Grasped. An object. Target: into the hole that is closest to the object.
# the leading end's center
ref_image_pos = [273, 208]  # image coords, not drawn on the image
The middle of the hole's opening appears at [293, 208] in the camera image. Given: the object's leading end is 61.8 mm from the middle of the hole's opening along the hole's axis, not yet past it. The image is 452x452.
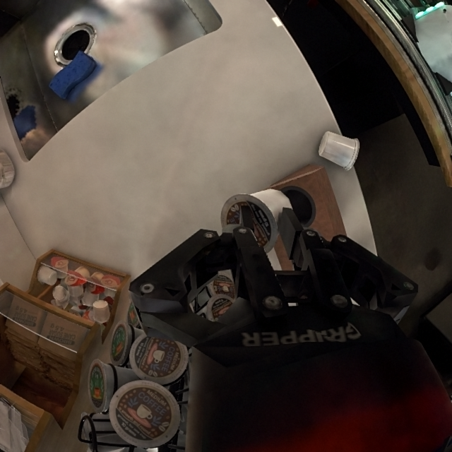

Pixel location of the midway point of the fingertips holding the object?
[264, 218]
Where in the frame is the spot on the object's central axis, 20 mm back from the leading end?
[263, 215]
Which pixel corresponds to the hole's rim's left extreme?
[275, 204]
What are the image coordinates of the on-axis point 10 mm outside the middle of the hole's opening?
[290, 211]
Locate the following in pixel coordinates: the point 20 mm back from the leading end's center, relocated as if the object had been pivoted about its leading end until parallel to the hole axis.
[263, 215]
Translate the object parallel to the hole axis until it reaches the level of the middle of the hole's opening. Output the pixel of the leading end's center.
[297, 193]
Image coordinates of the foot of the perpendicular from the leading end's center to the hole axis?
[269, 227]
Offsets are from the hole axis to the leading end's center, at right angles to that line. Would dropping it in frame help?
Yes
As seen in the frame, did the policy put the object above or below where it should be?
Above
